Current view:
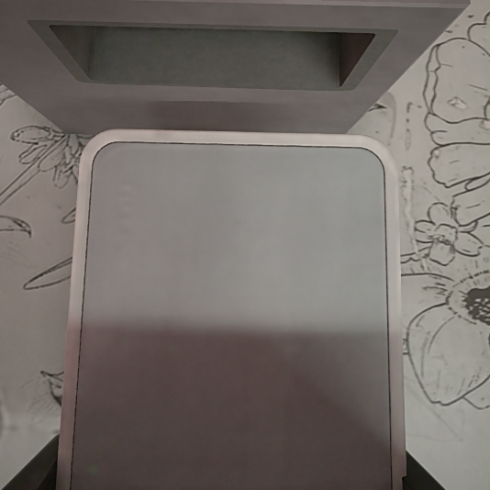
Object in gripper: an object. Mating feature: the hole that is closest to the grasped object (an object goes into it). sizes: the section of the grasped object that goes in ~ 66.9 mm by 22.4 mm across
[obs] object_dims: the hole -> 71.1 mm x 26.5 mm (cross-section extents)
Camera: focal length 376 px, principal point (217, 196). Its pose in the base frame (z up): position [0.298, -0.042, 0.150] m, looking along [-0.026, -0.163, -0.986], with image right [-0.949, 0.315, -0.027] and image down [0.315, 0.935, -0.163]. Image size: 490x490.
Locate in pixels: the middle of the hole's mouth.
(212, 60)

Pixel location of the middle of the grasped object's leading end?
(236, 144)

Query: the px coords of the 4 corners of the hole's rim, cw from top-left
(47, 24), (377, 33), (340, 88), (90, 81)

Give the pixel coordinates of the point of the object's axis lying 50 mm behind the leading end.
(231, 362)

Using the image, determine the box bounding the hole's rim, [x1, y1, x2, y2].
[47, 24, 377, 88]

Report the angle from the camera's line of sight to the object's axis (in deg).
74.9°

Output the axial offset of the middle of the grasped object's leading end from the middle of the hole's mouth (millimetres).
21.4 mm

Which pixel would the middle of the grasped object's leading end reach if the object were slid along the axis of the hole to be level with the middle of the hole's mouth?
(239, 61)

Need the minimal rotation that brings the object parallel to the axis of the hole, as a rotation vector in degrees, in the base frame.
[2, -1, -1]

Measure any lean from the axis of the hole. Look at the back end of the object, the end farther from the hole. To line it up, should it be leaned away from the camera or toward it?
Toward it

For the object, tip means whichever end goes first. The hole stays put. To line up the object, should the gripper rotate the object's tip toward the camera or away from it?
Rotate the tip 2.2° away from the camera.

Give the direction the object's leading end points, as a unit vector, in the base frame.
[-0.34, -0.94, 0.04]

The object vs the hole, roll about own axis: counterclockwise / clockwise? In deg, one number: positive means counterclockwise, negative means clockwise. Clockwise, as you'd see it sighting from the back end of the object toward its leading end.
-0.6

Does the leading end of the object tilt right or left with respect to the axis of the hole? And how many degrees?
Left, 1.0°

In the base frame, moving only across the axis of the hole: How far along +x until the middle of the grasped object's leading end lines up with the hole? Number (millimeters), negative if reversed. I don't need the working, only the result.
6.4

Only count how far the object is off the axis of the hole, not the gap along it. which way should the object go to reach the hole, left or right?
left

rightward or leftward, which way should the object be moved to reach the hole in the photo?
leftward
